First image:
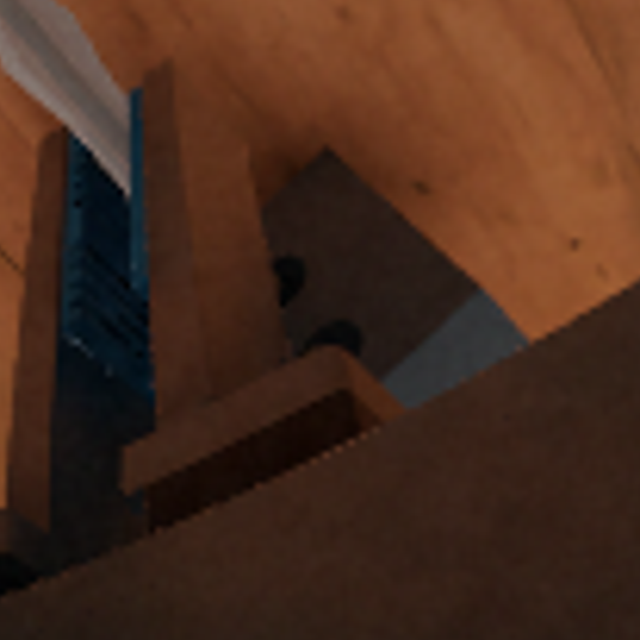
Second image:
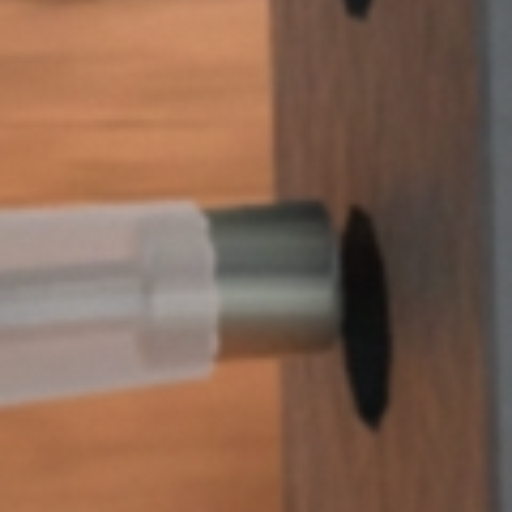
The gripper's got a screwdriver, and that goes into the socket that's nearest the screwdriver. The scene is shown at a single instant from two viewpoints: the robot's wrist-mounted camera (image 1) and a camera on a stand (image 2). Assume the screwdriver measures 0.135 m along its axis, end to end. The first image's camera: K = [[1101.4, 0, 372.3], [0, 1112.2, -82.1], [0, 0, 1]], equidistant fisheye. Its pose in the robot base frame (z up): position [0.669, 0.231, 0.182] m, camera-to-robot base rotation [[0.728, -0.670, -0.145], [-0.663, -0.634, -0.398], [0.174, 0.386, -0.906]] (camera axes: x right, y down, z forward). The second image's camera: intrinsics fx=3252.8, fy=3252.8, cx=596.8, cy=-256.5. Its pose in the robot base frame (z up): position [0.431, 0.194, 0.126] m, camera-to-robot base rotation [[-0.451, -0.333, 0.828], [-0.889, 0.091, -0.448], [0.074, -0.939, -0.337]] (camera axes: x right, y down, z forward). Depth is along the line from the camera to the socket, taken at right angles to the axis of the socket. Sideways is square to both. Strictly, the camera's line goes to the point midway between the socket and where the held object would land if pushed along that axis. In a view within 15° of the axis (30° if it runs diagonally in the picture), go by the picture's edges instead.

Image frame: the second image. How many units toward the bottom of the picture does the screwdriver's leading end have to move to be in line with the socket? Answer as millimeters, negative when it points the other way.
2.6
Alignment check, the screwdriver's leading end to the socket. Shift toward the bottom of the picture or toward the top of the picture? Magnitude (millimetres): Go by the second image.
down, 2.6 mm
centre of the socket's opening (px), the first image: (277, 284)
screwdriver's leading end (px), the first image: (262, 295)
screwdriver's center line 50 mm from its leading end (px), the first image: (87, 100)
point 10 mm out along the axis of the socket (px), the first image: (245, 251)
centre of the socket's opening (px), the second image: (364, 317)
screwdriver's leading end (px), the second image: (329, 275)
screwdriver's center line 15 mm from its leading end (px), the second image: (66, 301)
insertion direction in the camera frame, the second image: [0.95, -0.03, 0.30]
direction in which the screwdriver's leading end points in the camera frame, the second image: [0.96, -0.05, 0.27]
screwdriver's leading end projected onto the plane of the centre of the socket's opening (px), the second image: (375, 271)
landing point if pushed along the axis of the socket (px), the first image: (271, 304)
